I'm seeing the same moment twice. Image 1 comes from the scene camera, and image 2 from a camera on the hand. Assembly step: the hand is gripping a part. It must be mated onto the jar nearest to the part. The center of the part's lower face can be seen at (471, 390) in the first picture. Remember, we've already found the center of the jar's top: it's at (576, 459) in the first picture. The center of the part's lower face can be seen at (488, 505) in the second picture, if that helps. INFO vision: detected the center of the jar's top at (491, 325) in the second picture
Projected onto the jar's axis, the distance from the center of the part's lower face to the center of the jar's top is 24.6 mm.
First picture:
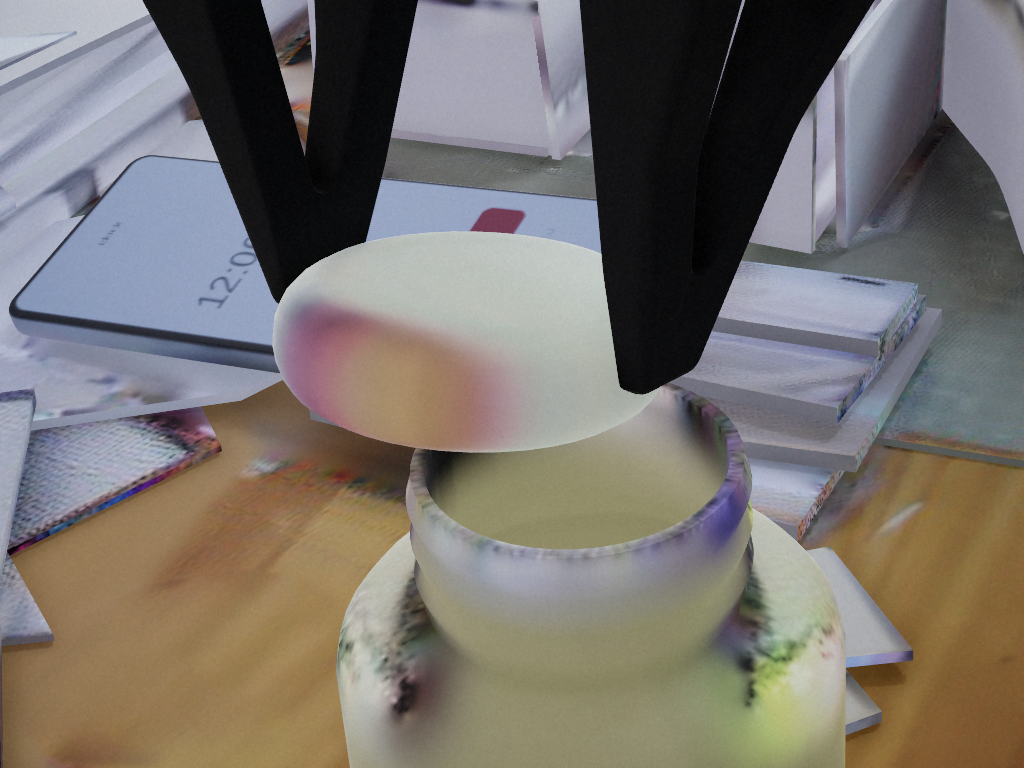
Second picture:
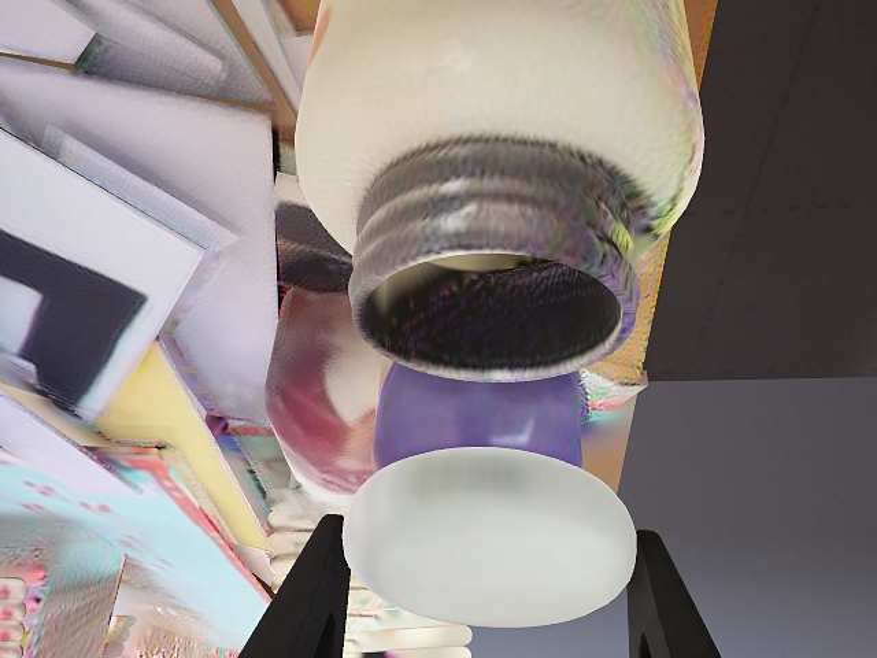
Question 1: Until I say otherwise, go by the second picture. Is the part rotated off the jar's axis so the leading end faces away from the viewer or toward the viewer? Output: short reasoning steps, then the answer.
If it were straight, the part would be seen about 76° from end-on
It's seen about 64° from end-on
Its rear end leans 76 - 64 = 12° toward the viewer, so its leading end points away from the viewer
Final answer: away

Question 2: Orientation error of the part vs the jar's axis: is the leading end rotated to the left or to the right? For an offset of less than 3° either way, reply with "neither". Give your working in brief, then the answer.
Leading end at (488, 505)
10 mm back along its center line: (486, 559)
If it were straight, that would be at (487, 562)
The difference has a component of 0.7 px to the left
At about 5.77 px/mm, that's 0.7 / 5.77 = 0.1 mm
Its rear end leans asin(0.1 / 10) = 1° that way, so its leading end points to the right
Final answer: neither

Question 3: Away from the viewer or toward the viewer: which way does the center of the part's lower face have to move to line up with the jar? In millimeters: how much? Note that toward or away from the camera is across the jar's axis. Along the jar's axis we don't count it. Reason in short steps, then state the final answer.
The second picture: leading end at (488, 505), jar at (491, 325)
The first picture: leading end at (471, 390), jar at (576, 459)
Let g be the gap along the axis, d the offset away from the second picture's camera, and s the offset to the right in the second picture
s ≈ 0.1 mm
In the second picture it looks 32.8 mm out along the axis: 0.88 g + 0.48 d = 32.8
In the first picture it looks 9.7 mm out along the axis: 0.83 g - 0.46 d - 0.3 s = 9.7
Solving: g = 24.6 mm, d = 23.2 mm
Final answer: toward, 23.2 mm
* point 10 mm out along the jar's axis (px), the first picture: (572, 399)
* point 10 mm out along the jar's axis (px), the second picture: (490, 379)
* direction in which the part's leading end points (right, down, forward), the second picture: [0.08, -0.76, 0.64]
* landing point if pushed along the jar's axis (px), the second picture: (490, 381)
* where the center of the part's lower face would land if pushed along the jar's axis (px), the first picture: (487, 546)
